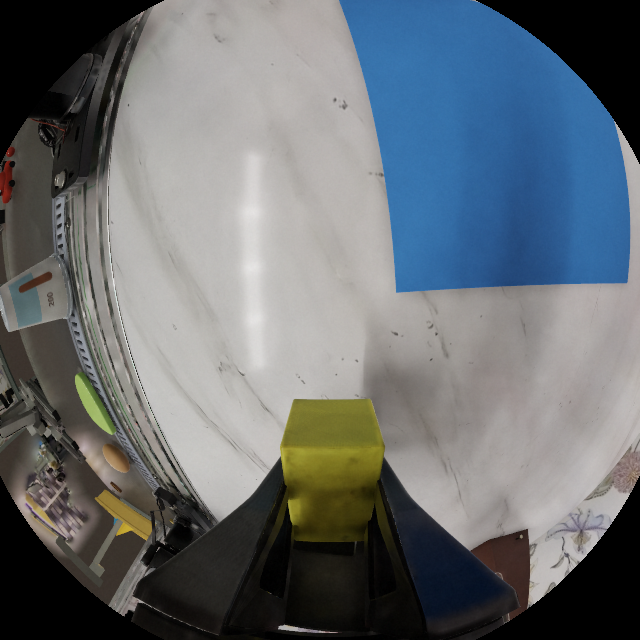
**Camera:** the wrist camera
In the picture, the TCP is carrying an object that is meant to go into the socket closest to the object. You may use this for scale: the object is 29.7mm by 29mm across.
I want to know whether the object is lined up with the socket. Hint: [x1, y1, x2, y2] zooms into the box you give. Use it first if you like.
[170, 370, 400, 600]
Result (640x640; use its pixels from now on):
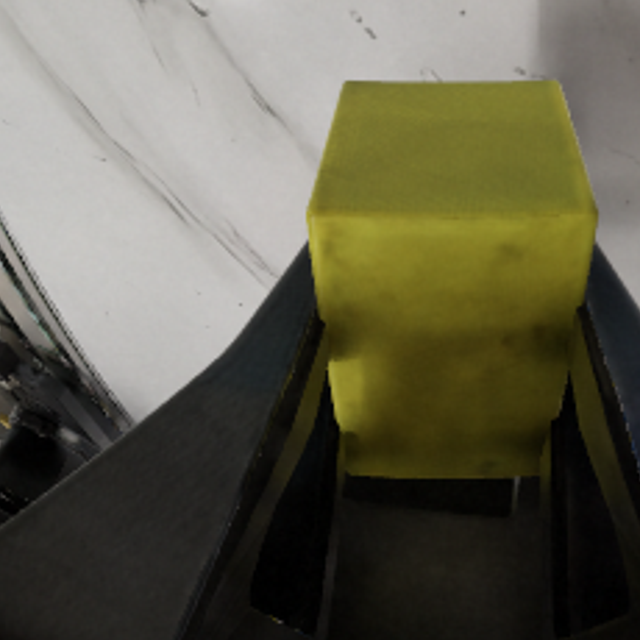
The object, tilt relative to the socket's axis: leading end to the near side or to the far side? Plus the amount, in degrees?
near side, 10°
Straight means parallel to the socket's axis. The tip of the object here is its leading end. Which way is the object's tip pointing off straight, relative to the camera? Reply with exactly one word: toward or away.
toward
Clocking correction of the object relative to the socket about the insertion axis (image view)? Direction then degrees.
CW 7 deg
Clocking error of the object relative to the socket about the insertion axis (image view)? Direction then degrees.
CCW 7 deg
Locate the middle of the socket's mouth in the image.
(428,430)
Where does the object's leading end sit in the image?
(446,409)
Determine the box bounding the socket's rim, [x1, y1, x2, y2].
[315, 346, 528, 518]
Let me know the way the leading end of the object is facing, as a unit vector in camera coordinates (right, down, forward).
[0.01, 0.98, 0.19]
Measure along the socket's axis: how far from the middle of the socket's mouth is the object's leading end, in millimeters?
9.8 mm
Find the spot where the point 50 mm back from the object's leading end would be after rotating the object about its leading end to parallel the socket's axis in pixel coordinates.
(447,240)
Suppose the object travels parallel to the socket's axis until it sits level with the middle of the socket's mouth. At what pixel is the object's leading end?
(445,429)
